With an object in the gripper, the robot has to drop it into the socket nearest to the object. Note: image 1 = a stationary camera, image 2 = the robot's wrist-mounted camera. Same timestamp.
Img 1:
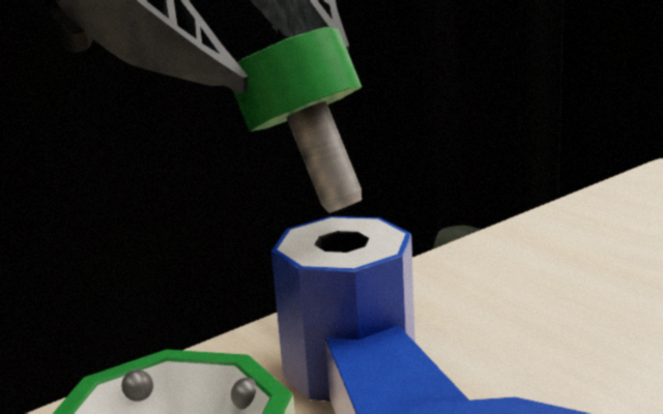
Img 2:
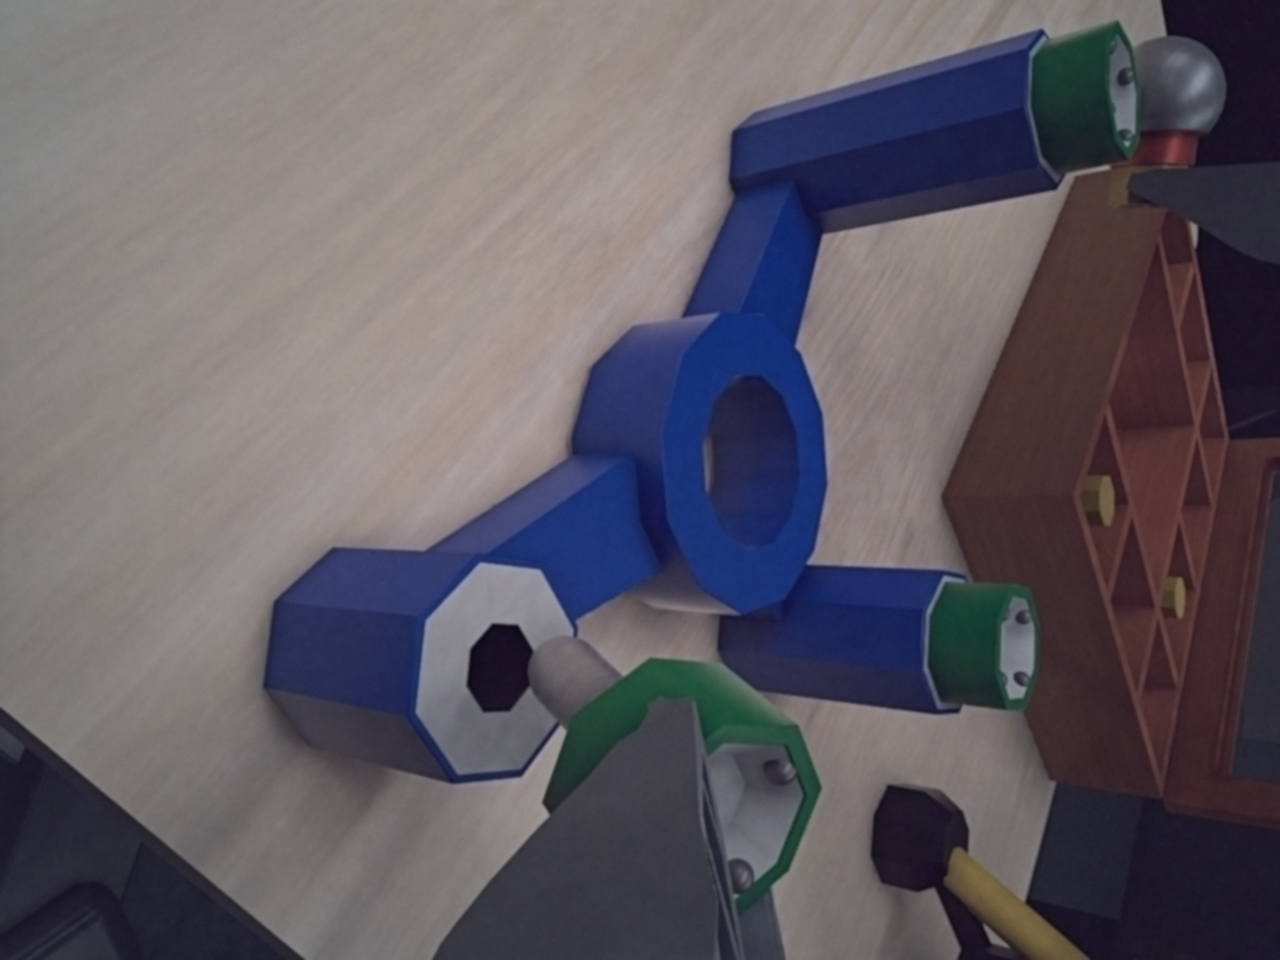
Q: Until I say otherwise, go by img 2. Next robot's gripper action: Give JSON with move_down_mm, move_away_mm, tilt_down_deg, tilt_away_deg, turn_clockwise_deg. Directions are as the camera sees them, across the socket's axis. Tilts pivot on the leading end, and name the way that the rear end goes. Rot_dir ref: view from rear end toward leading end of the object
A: {"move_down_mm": 2.0, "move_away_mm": -1.1, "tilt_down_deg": -23, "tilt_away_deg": 13, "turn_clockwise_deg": 0}

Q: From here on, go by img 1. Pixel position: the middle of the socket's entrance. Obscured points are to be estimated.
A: (341, 241)

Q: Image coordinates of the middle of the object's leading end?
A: (345, 206)

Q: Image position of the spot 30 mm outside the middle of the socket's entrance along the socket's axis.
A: (335, 136)

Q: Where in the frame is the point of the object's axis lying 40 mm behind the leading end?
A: (289, 67)

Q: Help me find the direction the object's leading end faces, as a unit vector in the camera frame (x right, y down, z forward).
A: [0.37, 0.93, 0.03]

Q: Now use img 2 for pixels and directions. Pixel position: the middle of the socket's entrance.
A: (500, 667)

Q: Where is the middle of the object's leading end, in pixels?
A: (555, 662)

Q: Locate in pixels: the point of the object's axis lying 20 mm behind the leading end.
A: (618, 728)

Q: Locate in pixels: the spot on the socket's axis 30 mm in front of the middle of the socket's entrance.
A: (644, 688)

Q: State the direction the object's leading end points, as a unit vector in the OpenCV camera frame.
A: [-0.52, -0.33, 0.79]

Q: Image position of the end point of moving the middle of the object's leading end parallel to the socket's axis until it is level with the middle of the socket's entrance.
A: (507, 656)

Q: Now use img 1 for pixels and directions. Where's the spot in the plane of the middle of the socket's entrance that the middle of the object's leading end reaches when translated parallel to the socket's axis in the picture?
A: (347, 243)

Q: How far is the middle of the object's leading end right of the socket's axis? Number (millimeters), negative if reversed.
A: 1.5

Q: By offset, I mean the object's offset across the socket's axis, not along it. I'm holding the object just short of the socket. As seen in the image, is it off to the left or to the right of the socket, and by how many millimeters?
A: To the right, 1.5 mm
